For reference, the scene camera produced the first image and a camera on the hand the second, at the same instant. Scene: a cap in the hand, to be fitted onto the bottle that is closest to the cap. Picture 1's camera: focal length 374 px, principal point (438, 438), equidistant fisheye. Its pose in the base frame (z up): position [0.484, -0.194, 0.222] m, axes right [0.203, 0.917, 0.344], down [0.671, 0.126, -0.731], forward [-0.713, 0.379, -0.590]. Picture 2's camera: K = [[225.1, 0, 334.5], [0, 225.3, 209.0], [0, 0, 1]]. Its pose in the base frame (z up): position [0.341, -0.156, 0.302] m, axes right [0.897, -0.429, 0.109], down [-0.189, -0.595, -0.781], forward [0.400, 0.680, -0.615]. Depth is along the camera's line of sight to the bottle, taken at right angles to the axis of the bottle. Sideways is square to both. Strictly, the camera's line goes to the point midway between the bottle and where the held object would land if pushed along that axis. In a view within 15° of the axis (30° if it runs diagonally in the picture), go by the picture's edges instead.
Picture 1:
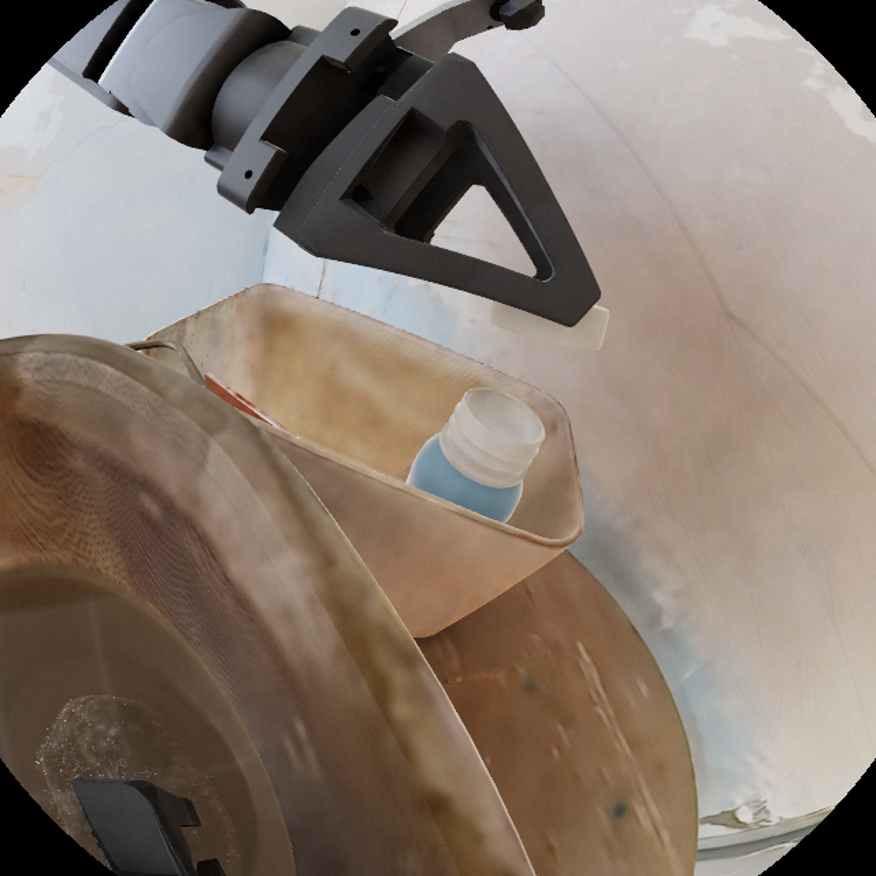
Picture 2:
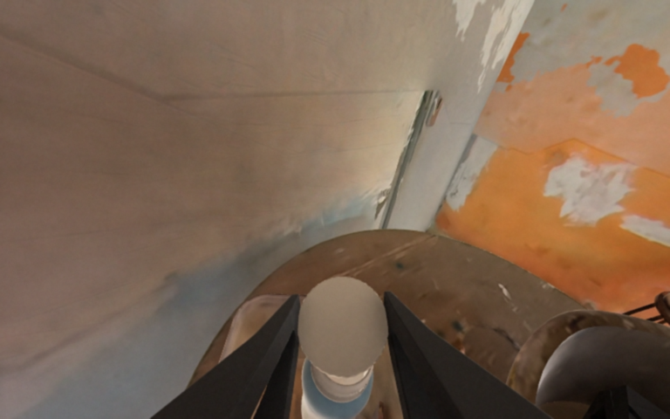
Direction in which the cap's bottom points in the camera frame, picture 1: [-0.15, 0.88, 0.45]
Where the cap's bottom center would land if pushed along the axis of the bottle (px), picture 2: (335, 352)
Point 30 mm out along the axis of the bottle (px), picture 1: (543, 346)
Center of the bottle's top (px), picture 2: (345, 351)
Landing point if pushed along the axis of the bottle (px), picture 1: (504, 405)
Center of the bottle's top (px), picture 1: (506, 413)
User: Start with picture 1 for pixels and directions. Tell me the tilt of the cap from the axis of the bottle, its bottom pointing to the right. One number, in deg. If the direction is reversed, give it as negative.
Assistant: 15
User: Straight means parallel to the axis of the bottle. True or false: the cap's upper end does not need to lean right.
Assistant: false
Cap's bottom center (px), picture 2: (342, 326)
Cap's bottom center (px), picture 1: (544, 332)
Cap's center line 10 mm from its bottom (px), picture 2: (342, 322)
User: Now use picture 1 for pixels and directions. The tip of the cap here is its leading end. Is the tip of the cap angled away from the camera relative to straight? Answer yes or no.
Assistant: no
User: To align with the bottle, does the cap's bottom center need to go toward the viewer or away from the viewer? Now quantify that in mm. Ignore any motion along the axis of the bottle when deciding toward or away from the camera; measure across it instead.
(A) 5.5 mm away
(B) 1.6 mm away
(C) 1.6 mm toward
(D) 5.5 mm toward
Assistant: D
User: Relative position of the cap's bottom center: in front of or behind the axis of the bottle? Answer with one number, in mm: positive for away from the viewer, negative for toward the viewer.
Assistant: 5.5
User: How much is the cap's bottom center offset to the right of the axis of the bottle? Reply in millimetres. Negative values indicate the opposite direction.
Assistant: -2.0
